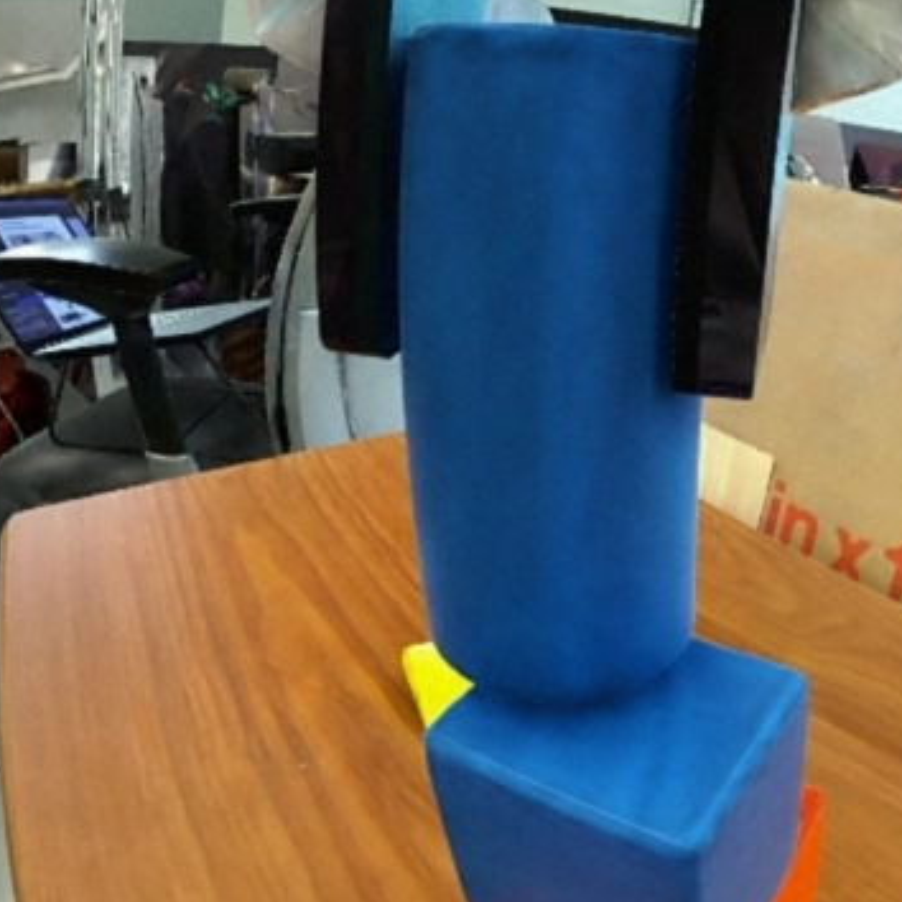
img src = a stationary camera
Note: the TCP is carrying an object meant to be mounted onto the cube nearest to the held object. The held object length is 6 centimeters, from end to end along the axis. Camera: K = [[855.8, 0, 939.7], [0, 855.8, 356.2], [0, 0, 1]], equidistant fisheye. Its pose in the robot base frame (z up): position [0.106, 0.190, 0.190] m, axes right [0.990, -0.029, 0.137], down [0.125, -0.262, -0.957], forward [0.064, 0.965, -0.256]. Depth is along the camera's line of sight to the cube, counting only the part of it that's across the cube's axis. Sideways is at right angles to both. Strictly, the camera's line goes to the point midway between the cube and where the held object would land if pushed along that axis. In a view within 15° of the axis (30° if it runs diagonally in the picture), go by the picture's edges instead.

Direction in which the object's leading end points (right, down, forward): [-0.14, 0.95, 0.28]
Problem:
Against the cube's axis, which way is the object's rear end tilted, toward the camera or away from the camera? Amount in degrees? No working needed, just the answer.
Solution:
1 degree toward
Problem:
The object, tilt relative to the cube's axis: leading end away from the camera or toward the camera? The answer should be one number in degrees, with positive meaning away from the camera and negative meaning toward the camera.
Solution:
1
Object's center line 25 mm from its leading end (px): [552, 406]
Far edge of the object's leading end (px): [561, 549]
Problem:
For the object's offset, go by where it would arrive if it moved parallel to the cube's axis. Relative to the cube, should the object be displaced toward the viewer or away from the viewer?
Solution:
Toward the viewer
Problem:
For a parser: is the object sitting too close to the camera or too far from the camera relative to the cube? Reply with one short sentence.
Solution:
It is too far from the camera.
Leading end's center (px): [561, 619]
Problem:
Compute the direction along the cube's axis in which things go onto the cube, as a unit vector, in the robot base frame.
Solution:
[0.00, 0.00, -1.00]
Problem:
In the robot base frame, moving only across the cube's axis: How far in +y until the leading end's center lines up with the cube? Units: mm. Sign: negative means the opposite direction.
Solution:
-11
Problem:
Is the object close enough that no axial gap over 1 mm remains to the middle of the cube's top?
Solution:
Yes
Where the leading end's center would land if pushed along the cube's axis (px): [562, 623]
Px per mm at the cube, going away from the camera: 6.4
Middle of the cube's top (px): [621, 702]
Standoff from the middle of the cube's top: 1 mm
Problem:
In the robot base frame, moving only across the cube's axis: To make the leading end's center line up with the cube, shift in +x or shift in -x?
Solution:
+x
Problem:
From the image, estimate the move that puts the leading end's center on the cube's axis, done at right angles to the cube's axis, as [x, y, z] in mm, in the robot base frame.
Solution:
[10.3, -11.1, 0.0]
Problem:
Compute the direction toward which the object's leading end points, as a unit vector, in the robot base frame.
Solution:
[-0.01, 0.02, -1.00]
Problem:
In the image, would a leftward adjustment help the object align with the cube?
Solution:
No
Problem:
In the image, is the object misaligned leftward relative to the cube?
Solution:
Yes
